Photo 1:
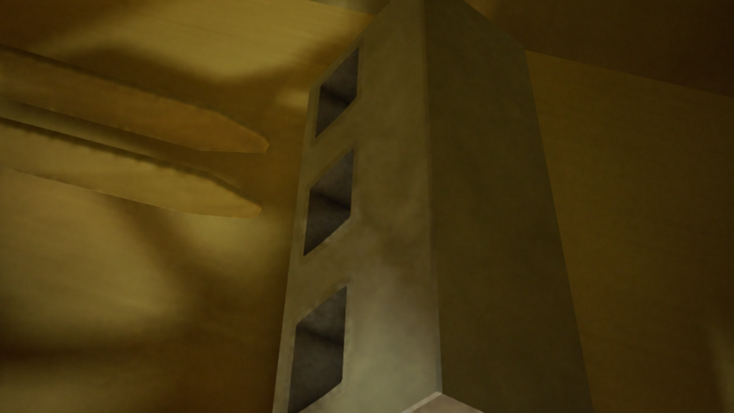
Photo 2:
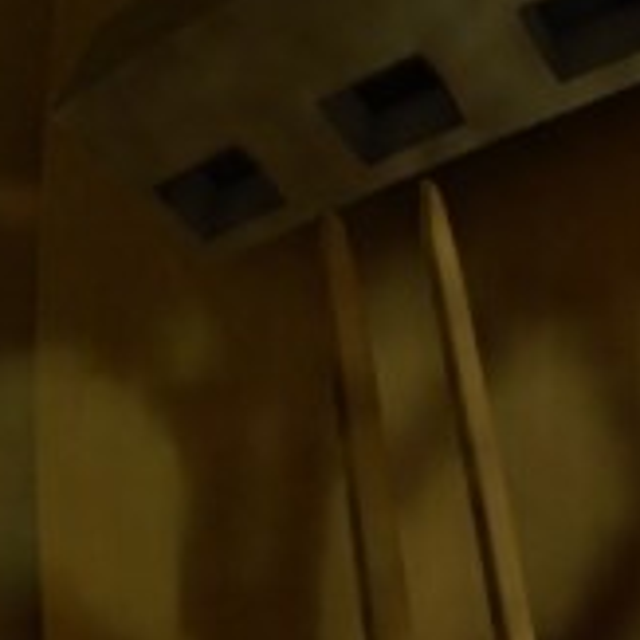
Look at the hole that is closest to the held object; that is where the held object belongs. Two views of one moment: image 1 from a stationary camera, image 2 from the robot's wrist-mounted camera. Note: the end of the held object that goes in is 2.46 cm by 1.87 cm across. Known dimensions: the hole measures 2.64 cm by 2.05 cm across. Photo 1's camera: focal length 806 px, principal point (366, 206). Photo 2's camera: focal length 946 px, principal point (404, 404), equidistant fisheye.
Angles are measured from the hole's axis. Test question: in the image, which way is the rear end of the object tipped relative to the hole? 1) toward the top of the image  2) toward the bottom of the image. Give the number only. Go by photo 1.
2
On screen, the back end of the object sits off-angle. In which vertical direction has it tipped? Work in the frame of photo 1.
Down
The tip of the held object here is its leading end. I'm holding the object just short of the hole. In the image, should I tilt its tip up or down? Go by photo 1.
Down
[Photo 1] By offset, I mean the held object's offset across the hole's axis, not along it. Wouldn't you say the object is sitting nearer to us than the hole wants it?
No
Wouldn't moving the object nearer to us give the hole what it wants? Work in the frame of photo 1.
Yes
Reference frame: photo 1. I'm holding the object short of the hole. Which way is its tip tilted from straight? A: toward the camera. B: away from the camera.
A
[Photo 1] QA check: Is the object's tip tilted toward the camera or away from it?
The tip is tilted 7° toward the camera.
